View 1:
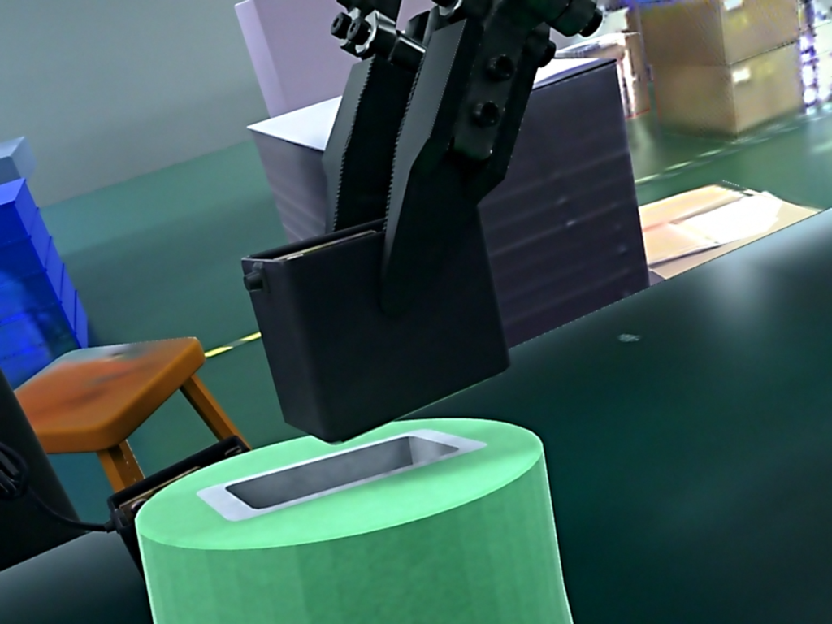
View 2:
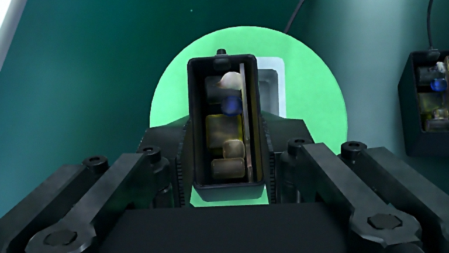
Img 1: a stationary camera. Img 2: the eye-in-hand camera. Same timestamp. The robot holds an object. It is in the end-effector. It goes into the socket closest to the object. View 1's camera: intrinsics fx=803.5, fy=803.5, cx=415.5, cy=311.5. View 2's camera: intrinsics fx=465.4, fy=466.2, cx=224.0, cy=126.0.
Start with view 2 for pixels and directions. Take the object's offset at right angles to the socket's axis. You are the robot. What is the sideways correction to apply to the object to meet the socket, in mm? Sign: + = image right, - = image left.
+11.6 mm
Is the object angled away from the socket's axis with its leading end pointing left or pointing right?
right
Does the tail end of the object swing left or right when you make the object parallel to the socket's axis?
right
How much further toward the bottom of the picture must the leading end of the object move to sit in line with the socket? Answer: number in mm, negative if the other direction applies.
-12.6
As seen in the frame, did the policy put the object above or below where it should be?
Below
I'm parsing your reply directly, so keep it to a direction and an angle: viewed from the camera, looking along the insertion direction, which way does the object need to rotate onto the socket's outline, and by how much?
clockwise 3°
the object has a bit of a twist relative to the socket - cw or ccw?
ccw
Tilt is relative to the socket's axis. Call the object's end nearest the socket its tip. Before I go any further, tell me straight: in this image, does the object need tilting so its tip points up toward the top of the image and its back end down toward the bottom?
Yes
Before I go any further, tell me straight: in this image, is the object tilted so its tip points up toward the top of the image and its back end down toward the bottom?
No
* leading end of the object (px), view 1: [400, 397]
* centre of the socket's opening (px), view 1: [342, 468]
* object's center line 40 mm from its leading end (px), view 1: [360, 230]
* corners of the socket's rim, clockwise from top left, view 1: [221, 487], [409, 434], [464, 449], [256, 511]
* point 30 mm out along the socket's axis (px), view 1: [321, 345]
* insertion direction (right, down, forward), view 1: [0.16, 0.99, 0.07]
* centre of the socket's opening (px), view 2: [250, 121]
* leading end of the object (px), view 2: [228, 144]
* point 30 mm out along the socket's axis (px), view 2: [259, 110]
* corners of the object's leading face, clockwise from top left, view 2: [196, 93], [254, 89], [263, 198], [201, 202]
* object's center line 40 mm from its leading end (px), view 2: [225, 118]
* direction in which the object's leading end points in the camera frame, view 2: [0.04, 0.27, 0.96]
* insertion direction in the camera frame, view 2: [-0.07, 0.14, 0.99]
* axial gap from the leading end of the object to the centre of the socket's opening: 15.4 mm
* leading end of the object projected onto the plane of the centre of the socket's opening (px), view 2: [226, 147]
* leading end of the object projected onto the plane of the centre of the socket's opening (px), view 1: [410, 462]
